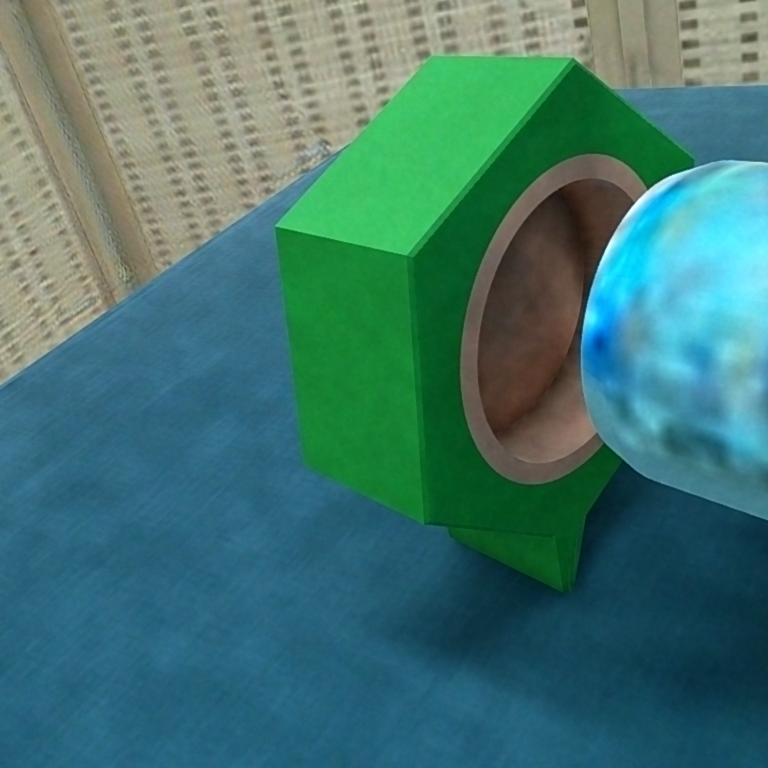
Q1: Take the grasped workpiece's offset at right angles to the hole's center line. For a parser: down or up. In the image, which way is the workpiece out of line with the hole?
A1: up

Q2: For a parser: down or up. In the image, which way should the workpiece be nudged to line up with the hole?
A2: down

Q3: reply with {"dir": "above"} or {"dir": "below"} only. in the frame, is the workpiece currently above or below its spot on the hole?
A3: {"dir": "above"}

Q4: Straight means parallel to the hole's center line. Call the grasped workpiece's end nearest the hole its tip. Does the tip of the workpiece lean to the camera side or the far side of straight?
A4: It leans to the far side, by 2°.

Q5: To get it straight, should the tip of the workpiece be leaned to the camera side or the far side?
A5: Lean it 2° to the camera side.

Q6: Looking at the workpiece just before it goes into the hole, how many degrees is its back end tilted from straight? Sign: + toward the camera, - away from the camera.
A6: +2°

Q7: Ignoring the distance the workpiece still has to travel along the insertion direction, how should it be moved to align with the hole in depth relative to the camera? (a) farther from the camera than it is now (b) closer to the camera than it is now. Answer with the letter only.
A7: a
